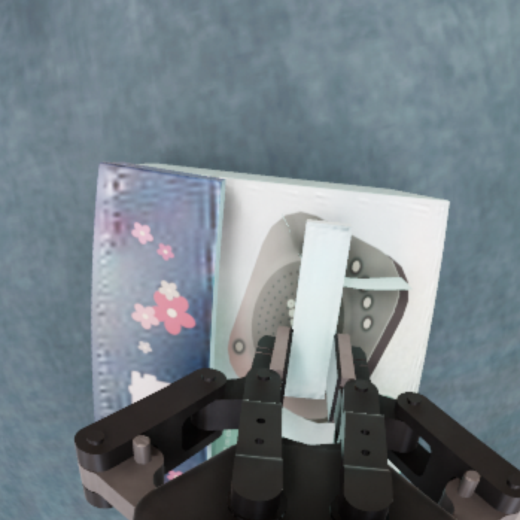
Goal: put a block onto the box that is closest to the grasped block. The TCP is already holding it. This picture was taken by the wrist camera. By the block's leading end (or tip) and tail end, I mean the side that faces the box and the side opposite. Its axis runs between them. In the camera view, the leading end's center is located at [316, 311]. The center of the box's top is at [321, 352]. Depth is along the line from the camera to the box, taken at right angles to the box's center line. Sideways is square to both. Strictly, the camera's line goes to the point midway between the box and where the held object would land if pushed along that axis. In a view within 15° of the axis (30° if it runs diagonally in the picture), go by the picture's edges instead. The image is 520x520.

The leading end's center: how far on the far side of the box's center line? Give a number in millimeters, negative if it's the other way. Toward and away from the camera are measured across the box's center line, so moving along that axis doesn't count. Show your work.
Leading end at [316, 311], box at [321, 352]
Gap along the axis ≈ 18.2 mm
Pushed straight on, it lands at [311, 299]
Its miss has a component of 53.4 px toward the camera
Scale that way ≈ 1.93 px/mm
Offset = 53.4 / 1.93 = 27.7 mm
So: -27.7
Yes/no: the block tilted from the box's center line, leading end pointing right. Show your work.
Leading end at [316, 311]
10 mm back along its center line: [316, 319]
If it were straight, that would be at [319, 318]
The difference has a component of 2.8 px left
At about 2.44 px/mm, that's 2.8 / 2.44 = 1.1 mm
Its tail end leans asin(1.1 / 10) = 6° that way, so its leading end points right
So: Yes
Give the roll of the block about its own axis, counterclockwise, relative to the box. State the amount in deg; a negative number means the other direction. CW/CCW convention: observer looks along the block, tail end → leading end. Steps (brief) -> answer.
Across its leading end, its midline runs from [295, 308] to [337, 313]
Matched to the box, that would run from [294, 309] to [337, 313]
So it's rolled about 1° clockwise
So: -1
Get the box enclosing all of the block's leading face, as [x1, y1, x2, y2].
[284, 218, 350, 393]
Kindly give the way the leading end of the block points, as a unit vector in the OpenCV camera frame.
[0.00, -0.02, 1.00]
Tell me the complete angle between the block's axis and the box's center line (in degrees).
7
